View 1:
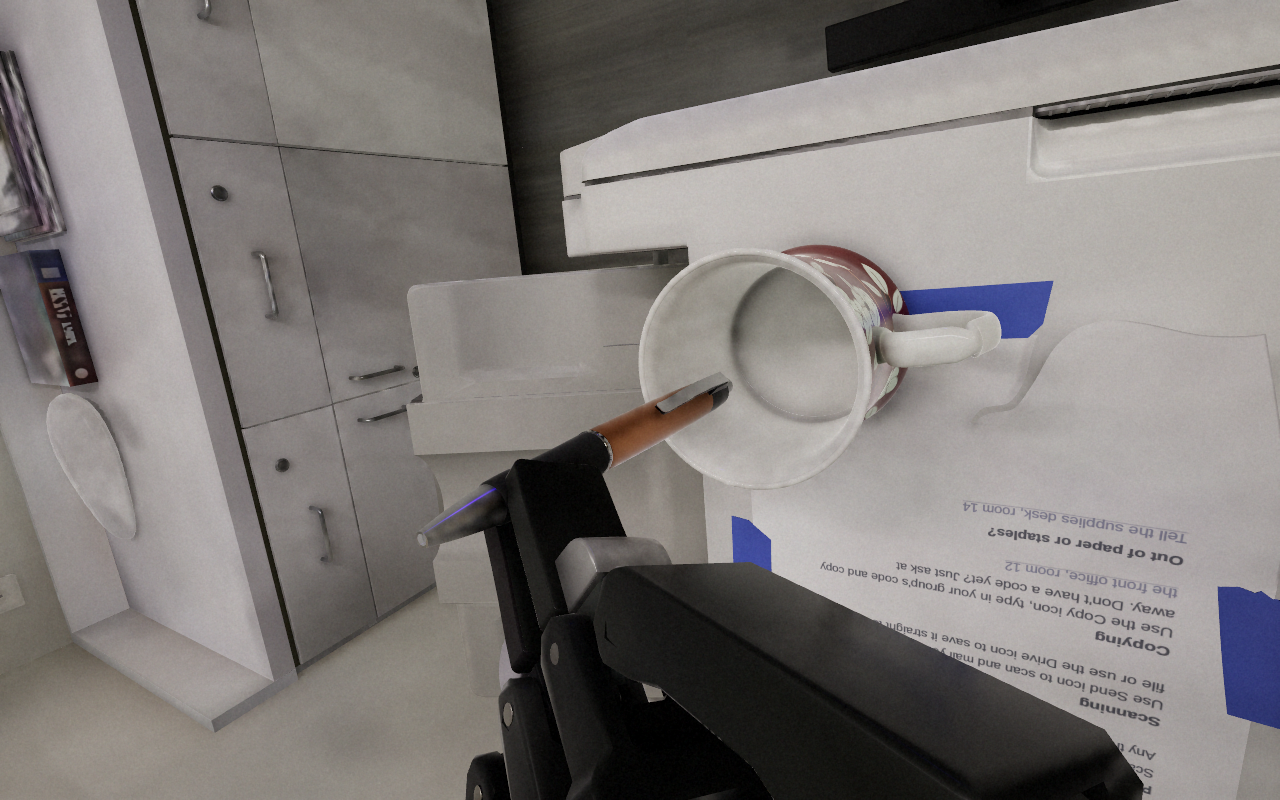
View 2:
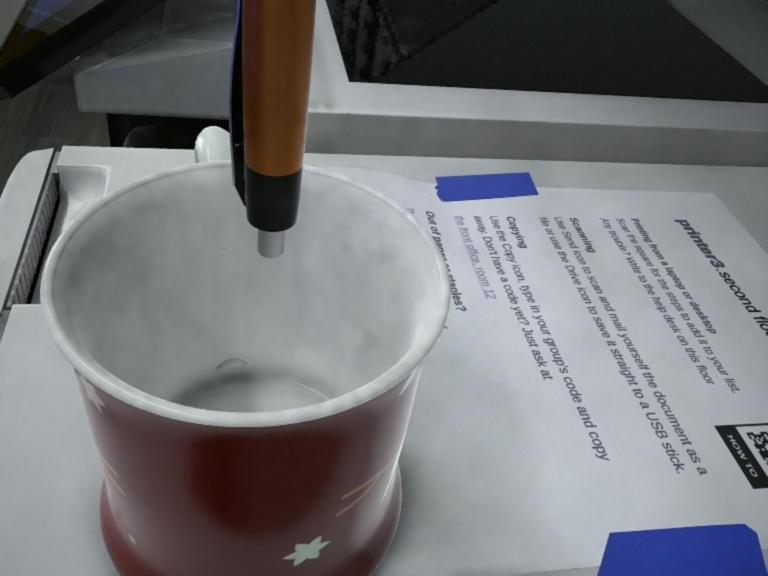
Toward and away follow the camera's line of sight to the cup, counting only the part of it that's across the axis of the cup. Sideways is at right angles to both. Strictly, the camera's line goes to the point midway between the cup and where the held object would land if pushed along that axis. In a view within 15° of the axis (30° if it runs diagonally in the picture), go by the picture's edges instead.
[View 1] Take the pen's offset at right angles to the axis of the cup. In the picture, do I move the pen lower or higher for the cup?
Move it higher in the picture.

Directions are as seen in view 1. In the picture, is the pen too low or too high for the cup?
It's too low in the picture.

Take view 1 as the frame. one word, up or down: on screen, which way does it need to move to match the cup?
up

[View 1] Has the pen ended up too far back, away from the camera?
Yes

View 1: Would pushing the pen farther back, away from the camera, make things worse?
Yes
